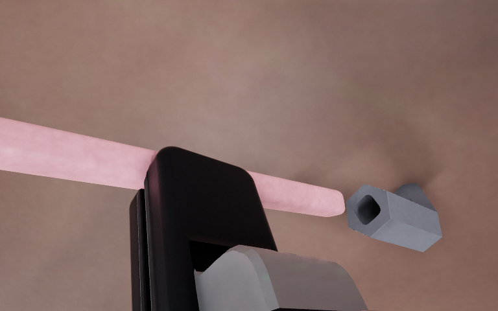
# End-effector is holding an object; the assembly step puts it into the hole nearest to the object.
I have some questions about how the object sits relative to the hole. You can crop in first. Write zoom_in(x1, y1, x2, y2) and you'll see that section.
zoom_in(260, 110, 400, 250)
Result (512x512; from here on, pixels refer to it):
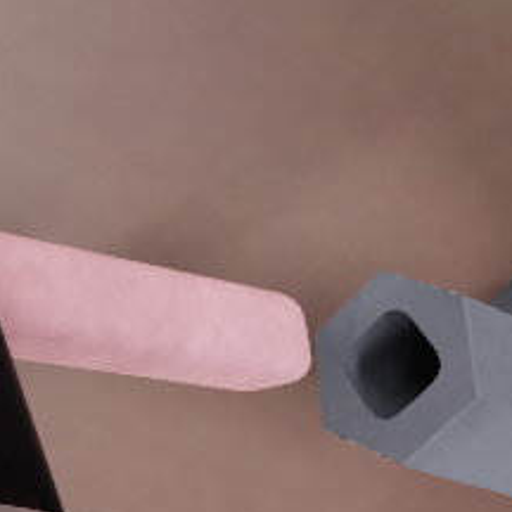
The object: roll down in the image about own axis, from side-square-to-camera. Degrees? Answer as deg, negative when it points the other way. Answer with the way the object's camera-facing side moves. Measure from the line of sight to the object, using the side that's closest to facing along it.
-21
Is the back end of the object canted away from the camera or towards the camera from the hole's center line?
Towards
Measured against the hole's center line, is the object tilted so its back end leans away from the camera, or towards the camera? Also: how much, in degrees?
Towards, 5°
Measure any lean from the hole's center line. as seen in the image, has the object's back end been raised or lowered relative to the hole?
it's been lowered.
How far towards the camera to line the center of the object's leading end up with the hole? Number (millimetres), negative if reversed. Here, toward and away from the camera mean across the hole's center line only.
2.9
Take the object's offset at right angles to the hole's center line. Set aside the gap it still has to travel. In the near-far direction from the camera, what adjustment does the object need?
Move it nearer the camera.
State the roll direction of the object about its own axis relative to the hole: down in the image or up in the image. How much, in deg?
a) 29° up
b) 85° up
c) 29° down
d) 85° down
c
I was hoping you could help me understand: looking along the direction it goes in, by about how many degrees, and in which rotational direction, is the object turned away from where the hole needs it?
29° clockwise
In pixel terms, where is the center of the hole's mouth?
(390, 363)
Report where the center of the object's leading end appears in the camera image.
(281, 346)
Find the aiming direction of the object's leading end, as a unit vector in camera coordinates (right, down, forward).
[0.75, 0.20, 0.63]
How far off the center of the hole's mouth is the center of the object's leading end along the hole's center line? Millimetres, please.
10.7 mm
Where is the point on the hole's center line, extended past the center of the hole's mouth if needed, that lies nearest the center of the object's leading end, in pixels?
(314, 337)
